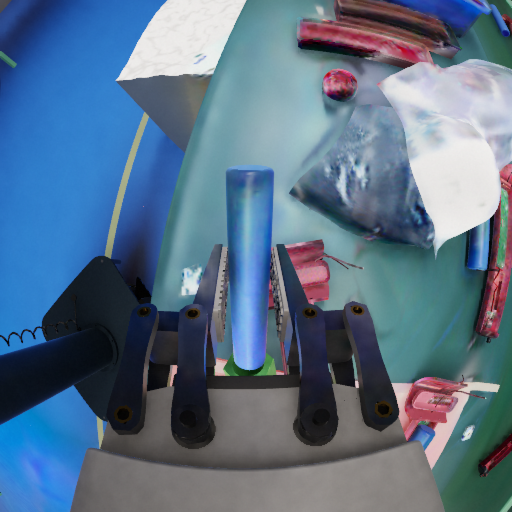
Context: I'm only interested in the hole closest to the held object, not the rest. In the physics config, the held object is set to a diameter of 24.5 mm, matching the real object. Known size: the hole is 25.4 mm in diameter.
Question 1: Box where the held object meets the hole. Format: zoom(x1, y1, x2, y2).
zoom(170, 270, 300, 400)
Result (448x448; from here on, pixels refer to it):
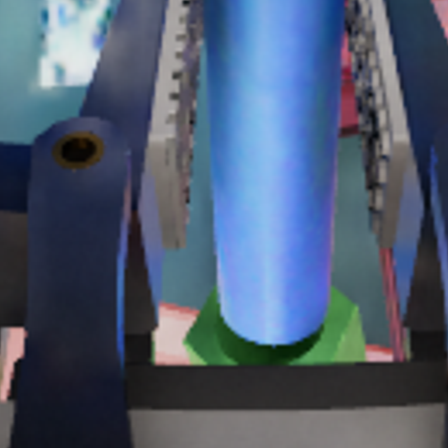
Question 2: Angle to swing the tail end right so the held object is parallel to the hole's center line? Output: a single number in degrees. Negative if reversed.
-9.3
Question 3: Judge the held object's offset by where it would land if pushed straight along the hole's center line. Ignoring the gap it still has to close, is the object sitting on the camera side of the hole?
No
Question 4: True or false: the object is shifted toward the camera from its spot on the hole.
False
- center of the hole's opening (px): (269, 323)
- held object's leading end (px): (274, 307)
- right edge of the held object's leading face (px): (325, 299)
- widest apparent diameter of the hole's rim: 112 px
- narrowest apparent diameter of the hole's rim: 84 px
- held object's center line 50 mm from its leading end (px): (274, 143)
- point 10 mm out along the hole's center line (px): (261, 296)
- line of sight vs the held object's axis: 39.3°
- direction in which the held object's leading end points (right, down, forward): [-0.01, 0.88, 0.47]
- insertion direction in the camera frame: [0.15, 0.87, 0.46]
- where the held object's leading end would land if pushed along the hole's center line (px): (276, 315)
